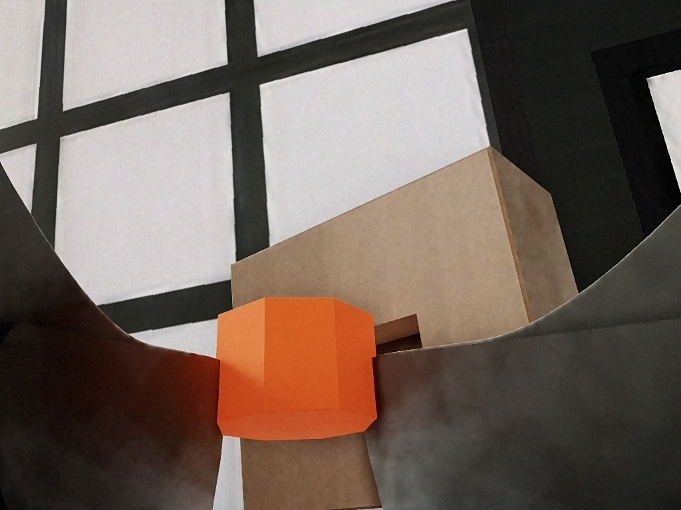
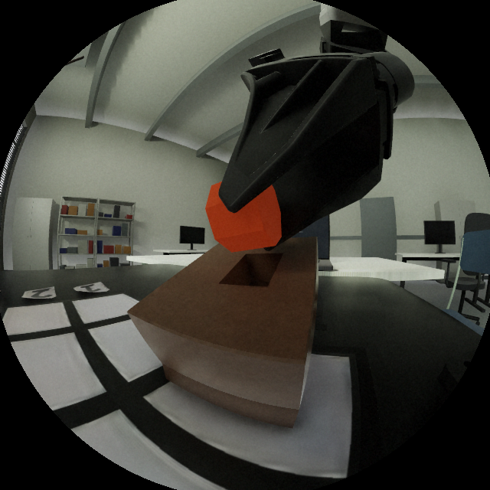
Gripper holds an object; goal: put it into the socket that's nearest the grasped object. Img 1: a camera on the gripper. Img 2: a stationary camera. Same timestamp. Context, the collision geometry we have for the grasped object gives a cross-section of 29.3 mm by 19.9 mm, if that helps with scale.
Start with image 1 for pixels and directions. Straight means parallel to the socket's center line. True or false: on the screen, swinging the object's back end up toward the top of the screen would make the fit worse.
True

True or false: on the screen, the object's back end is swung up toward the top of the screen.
True

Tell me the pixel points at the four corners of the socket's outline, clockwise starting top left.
(312, 344), (416, 313), (433, 412), (321, 433)

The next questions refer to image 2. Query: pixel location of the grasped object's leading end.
(257, 244)

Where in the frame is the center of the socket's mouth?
(254, 267)

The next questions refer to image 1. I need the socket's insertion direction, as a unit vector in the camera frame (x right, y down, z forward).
[0.63, 0.21, 0.75]

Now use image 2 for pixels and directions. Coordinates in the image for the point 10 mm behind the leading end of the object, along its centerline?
(251, 222)

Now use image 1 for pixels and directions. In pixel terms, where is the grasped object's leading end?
(342, 385)

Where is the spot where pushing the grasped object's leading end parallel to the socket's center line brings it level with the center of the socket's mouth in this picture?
(372, 387)

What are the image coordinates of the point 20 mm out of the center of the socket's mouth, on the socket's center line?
(307, 370)

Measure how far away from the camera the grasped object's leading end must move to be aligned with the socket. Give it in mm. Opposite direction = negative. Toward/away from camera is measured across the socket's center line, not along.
+1.5

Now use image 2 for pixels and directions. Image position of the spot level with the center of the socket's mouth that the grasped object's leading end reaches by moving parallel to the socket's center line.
(261, 266)

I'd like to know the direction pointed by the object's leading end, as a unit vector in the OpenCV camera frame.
[0.27, 0.93, 0.24]

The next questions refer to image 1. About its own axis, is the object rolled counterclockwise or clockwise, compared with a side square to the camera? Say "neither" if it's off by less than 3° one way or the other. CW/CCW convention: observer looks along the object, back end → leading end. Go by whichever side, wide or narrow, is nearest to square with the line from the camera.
counterclockwise

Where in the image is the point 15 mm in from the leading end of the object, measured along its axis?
(294, 373)

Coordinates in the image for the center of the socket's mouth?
(367, 375)

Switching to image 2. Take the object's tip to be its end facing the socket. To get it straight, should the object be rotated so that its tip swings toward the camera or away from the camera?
Away from the camera

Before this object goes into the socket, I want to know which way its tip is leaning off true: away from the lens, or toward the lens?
Toward the lens
